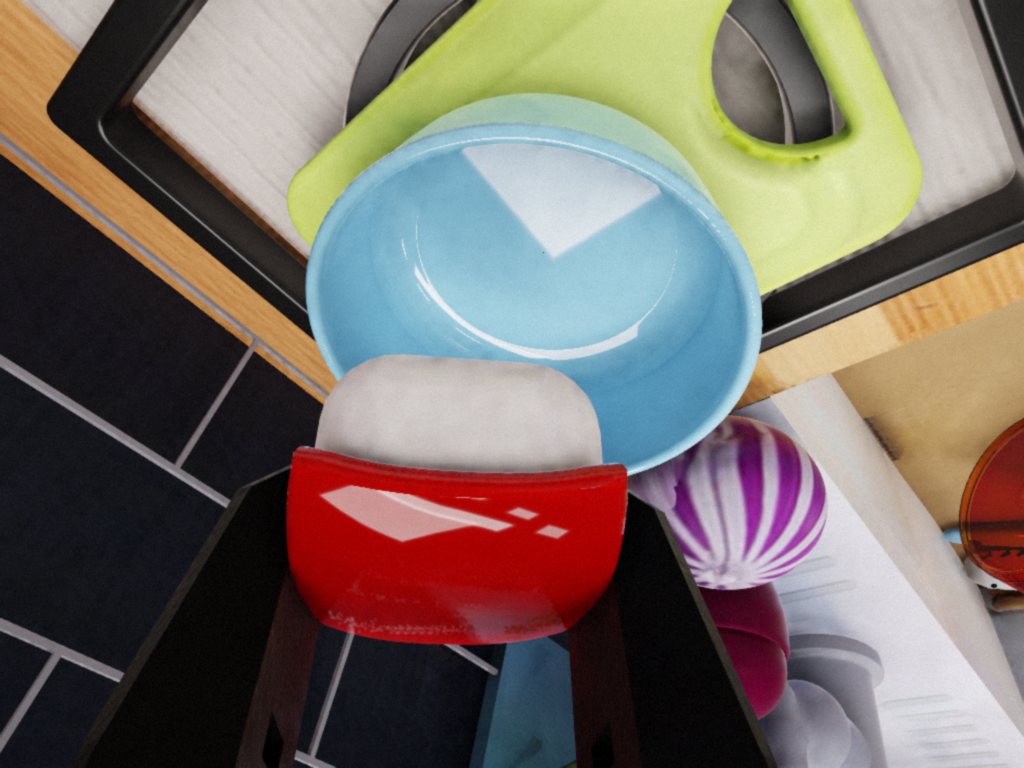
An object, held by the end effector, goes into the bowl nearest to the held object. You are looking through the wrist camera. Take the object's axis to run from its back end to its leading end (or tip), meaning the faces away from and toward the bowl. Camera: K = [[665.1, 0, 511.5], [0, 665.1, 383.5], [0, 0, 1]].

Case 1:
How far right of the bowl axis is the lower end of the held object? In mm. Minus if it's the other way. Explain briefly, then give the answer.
Leading end at (458, 434), bowl at (524, 349)
Gap along the axis ≈ 21.3 mm
Pushed straight in, it lands at (482, 341)
Its miss has a component of 42.3 px left
Scale that way ≈ 5.83 px/mm
Offset = 42.3 / 5.83 = 7.3 mm
So: -7.3
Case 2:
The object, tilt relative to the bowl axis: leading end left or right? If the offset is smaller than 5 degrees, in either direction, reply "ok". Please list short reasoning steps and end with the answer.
Leading end at (458, 434)
20 mm back along its center line: (451, 568)
If it were straight, that would be at (426, 550)
The difference has a component of 27.0 px right
At about 7.64 px/mm, that's 27.0 / 7.64 = 3.5 mm
Its back end leans asin(3.5 / 20) = 10° that way, so its leading end points left
So: Left
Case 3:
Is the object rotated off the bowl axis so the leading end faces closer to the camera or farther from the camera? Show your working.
If it were straight, the object would be seen about 50° from end-on
It's seen about 64° from end-on
Its back end leans 64 - 50 = 14° farther from the camera, so its leading end points closer to the camera
So: Closer
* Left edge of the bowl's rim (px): (315, 300)
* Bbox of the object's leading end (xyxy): [361, 341, 570, 494]
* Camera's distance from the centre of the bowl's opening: 11.4 cm
